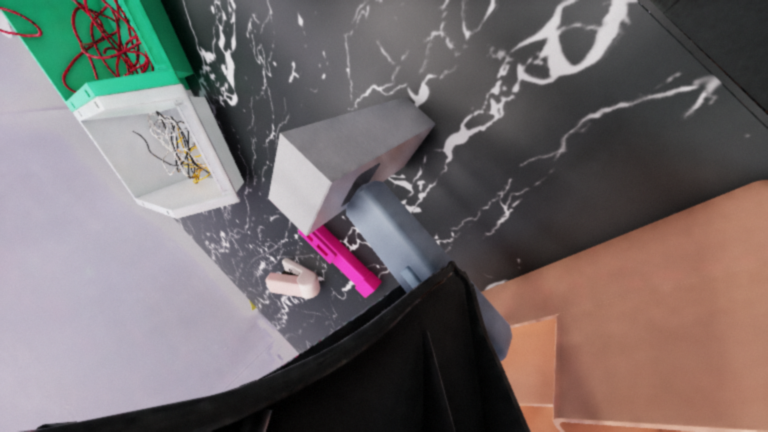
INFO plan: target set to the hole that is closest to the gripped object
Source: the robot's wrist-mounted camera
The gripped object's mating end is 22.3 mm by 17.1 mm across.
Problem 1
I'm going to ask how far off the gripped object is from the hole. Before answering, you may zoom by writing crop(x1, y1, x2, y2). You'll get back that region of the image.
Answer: crop(320, 140, 510, 330)
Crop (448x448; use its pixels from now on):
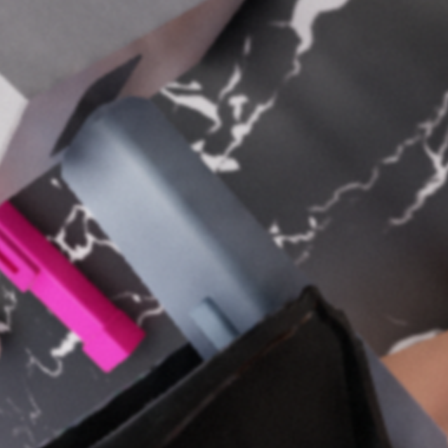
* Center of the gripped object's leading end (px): [97, 127]
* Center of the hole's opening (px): [95, 107]
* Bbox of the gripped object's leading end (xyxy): [53, 89, 140, 165]
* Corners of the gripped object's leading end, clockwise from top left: [92, 105], [140, 89], [100, 145], [53, 165]
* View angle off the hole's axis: 77 degrees
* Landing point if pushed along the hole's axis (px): [93, 124]

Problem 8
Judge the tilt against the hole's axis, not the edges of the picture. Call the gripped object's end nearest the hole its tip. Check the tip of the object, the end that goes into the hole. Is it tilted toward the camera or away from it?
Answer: Away from it

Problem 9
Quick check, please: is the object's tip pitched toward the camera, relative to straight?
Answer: No

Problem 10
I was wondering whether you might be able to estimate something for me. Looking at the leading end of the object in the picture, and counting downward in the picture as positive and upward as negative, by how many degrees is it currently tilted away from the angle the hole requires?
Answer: -6°

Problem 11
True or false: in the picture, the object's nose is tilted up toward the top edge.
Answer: True

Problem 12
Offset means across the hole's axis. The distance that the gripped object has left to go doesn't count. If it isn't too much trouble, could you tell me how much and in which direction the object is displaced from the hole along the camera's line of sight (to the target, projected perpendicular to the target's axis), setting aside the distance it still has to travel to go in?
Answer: 10.1 mm away from the camera

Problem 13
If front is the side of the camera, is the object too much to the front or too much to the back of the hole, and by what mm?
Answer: Too much to the back, 10.1 mm.

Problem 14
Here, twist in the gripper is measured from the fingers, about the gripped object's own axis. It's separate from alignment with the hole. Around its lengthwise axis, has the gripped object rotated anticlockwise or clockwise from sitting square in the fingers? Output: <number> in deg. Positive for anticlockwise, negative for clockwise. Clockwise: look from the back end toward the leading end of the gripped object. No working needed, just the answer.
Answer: -2

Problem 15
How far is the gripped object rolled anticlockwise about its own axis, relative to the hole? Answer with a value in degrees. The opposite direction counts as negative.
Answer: -4
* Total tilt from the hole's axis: 9 degrees
